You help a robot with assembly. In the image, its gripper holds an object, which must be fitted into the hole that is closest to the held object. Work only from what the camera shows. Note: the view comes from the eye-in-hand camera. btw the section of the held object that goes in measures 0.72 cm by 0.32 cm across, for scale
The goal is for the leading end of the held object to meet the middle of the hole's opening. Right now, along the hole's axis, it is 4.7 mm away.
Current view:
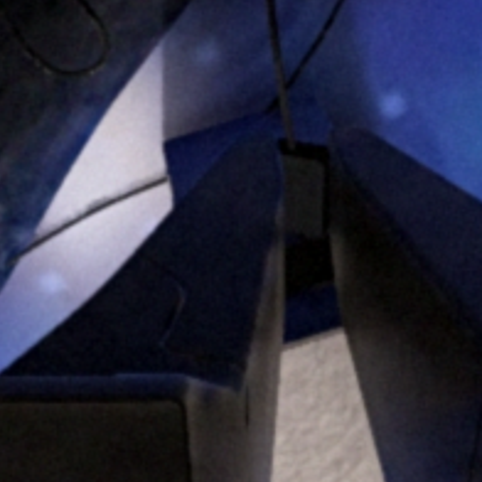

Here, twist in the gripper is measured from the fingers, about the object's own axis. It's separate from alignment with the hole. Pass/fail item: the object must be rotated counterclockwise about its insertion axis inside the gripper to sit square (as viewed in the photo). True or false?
True

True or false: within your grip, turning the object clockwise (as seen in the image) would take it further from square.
True

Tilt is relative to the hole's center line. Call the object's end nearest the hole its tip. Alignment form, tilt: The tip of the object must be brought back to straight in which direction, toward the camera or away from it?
The tip must be brought back 4° toward the camera.

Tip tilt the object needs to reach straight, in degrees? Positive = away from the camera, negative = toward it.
-4°

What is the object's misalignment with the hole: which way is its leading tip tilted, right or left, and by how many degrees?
Left, 13 degrees

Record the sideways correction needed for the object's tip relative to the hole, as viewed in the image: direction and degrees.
Right, 13°

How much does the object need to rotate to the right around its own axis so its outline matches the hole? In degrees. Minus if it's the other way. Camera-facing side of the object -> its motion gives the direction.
33
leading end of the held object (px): [299, 230]
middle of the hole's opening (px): [306, 263]
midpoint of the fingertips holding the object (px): [291, 173]
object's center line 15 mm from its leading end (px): [299, 116]
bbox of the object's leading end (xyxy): [266, 217, 332, 244]
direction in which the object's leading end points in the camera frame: [0.04, 0.90, 0.43]
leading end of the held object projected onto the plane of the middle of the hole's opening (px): [307, 262]
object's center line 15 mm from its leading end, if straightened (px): [268, 117]
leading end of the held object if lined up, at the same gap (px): [298, 232]
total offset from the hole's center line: 0.3 mm
